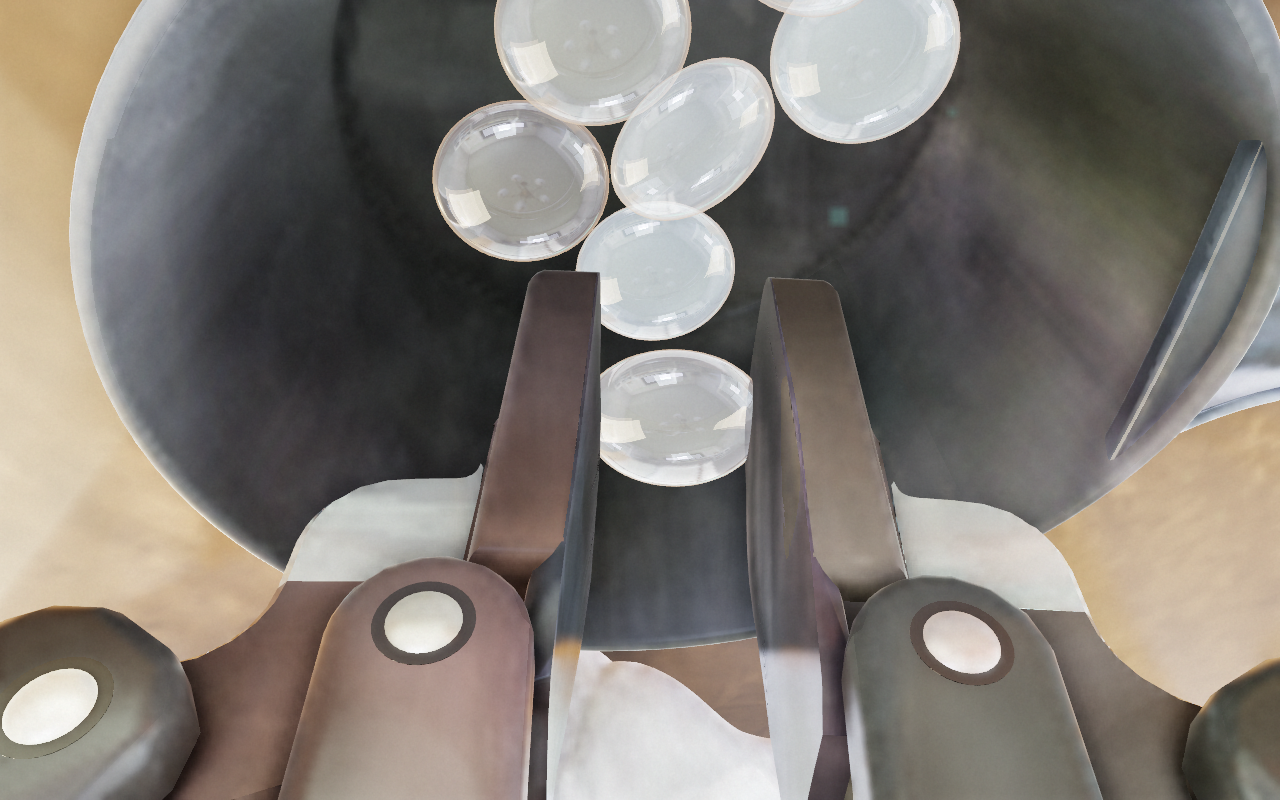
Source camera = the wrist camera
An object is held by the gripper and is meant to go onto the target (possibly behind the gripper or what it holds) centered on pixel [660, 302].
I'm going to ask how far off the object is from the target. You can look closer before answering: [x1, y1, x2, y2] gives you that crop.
[540, 220, 840, 520]
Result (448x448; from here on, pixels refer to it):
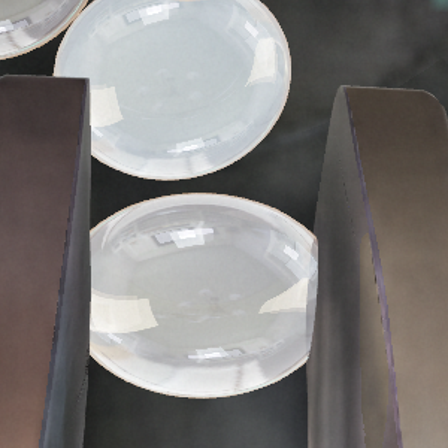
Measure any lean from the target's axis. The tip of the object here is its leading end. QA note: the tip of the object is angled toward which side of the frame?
Right
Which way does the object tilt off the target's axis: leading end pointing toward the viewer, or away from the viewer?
Toward
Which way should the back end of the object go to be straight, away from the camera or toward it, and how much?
Toward the camera, 7 degrees.
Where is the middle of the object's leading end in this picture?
(200,257)
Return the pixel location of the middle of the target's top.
(179,123)
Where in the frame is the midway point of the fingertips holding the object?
(206,210)
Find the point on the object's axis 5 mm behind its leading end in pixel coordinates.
(200,315)
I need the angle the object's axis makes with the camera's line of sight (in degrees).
54
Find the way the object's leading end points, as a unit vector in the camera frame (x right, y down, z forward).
[0.03, -0.81, 0.58]
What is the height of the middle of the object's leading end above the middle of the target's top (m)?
0.0145
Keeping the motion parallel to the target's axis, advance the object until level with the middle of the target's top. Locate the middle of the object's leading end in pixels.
(180,125)
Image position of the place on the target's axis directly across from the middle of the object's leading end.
(200,256)
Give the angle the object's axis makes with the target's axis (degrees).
11
